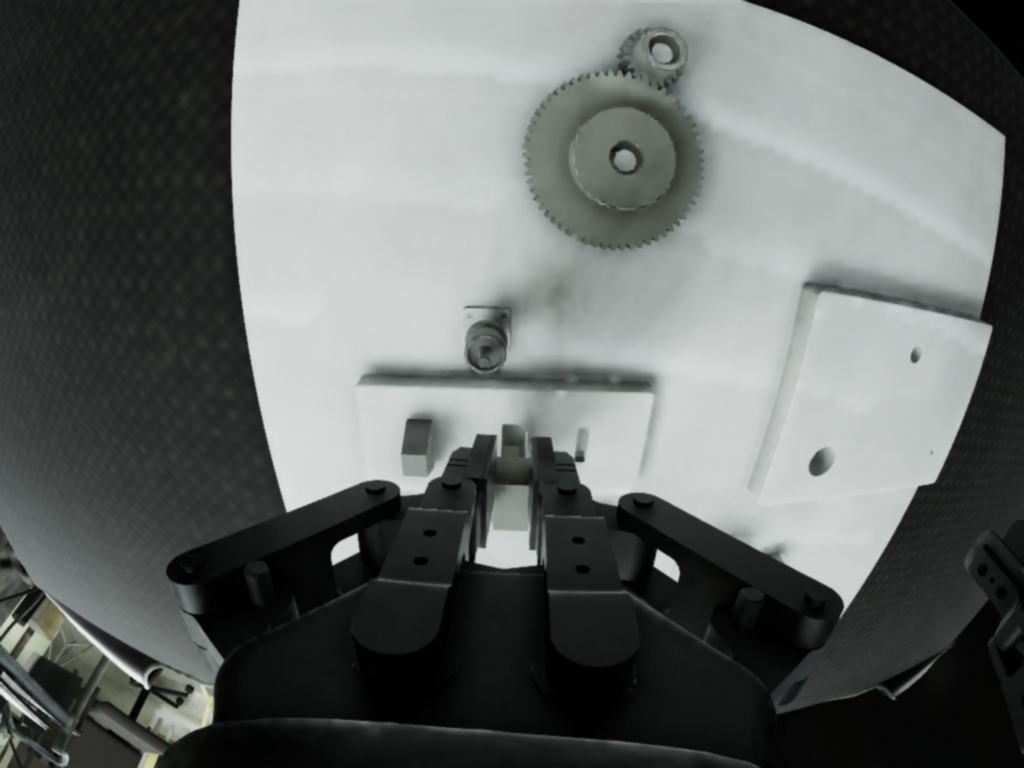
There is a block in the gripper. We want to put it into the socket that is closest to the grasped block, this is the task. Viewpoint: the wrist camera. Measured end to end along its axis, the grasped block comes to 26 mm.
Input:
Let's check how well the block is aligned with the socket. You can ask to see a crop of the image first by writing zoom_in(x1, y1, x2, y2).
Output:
zoom_in(450, 370, 600, 520)
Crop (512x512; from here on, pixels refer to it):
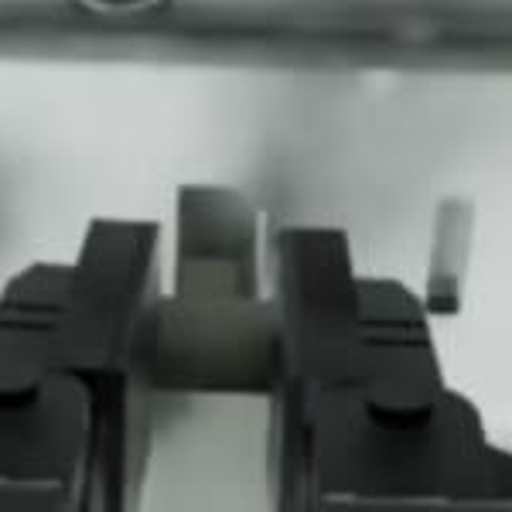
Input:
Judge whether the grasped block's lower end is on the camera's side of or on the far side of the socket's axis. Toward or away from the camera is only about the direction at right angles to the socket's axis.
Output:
Far side
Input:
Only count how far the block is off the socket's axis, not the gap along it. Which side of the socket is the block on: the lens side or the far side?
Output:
the far side
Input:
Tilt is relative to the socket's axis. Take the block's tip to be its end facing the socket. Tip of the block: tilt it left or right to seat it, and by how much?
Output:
Left by 3°
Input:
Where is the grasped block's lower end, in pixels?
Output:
[217, 321]
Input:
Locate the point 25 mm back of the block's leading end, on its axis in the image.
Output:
[208, 467]
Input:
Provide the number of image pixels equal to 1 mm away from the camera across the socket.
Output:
7.3
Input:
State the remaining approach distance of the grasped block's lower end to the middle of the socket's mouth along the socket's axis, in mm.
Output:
9 mm
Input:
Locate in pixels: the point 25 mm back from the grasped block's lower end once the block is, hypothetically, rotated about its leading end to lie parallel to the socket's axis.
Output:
[222, 461]
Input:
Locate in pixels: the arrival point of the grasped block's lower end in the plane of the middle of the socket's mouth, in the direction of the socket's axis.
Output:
[216, 280]
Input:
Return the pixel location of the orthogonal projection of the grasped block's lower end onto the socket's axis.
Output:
[221, 296]
